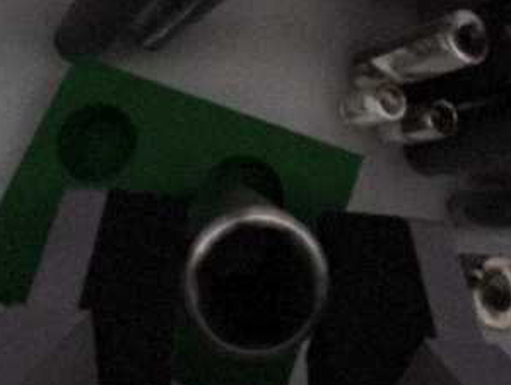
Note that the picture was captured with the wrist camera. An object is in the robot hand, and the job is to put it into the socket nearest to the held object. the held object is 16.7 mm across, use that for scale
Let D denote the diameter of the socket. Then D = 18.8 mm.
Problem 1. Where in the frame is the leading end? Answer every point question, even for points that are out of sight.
(227, 220)

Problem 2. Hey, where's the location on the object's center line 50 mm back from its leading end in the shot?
(247, 264)

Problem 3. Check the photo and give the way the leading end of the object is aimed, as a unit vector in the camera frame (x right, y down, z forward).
[-0.07, 0.08, 0.99]

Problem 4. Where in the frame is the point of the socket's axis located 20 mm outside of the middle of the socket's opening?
(236, 177)

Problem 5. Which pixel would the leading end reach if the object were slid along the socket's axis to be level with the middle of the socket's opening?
(228, 222)

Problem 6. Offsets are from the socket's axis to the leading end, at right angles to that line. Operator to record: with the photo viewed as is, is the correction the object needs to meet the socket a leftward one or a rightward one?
Rightward

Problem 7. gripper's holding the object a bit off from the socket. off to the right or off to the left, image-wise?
to the left

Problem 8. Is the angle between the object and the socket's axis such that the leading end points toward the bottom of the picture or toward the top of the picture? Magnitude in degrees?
Up, 15 degrees

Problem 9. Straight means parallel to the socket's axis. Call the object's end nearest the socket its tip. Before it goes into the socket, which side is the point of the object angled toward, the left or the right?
It's angled toward the left.

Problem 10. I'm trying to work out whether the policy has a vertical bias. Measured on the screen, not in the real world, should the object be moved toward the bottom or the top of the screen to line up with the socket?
Top
